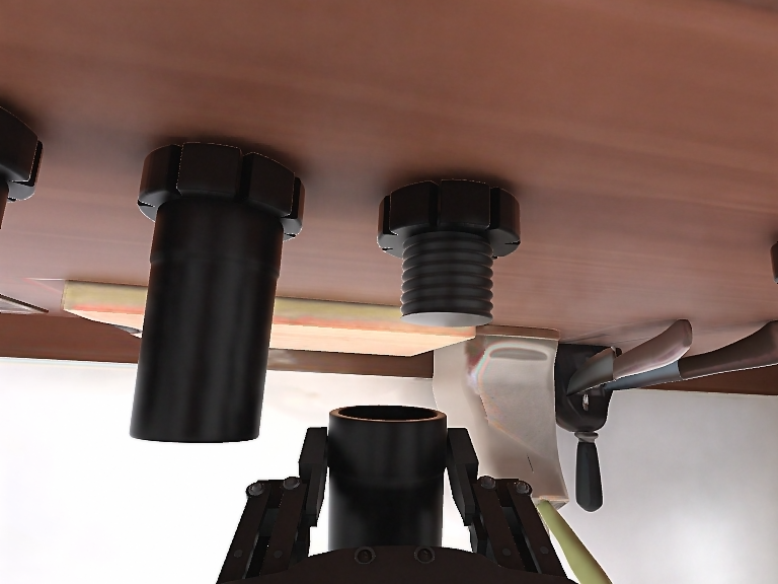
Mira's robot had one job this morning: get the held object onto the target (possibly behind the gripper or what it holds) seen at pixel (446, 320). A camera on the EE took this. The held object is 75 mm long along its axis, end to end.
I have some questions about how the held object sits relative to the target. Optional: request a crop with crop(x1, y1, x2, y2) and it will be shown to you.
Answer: crop(260, 150, 690, 580)
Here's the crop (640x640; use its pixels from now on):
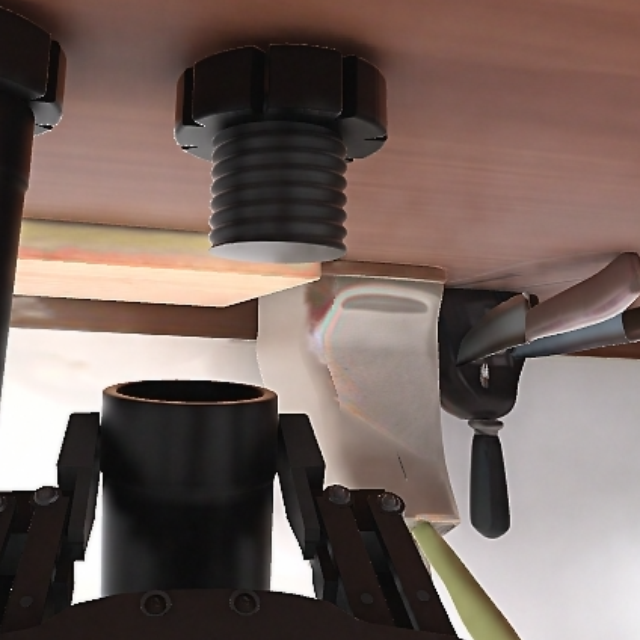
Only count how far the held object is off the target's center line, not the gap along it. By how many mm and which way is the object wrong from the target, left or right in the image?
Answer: 21 mm left
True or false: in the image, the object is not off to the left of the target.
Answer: False
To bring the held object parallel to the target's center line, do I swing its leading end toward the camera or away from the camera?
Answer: away
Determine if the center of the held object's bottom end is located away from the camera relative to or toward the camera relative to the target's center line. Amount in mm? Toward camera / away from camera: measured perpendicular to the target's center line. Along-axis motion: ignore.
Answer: Can't tell exactly from this view: probably between 9 mm toward and 1 mm away. I'd look again from closer, or from another side.
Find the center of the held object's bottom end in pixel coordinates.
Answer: (190, 390)
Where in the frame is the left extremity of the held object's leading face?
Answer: (103, 387)
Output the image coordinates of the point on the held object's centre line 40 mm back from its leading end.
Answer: (186, 559)
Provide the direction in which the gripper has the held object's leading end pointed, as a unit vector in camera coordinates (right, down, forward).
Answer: [0.02, -0.99, 0.10]
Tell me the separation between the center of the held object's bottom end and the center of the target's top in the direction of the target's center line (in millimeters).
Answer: 35 mm
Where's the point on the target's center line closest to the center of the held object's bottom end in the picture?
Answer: (274, 394)
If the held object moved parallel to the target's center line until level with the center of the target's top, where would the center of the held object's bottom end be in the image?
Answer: (196, 250)
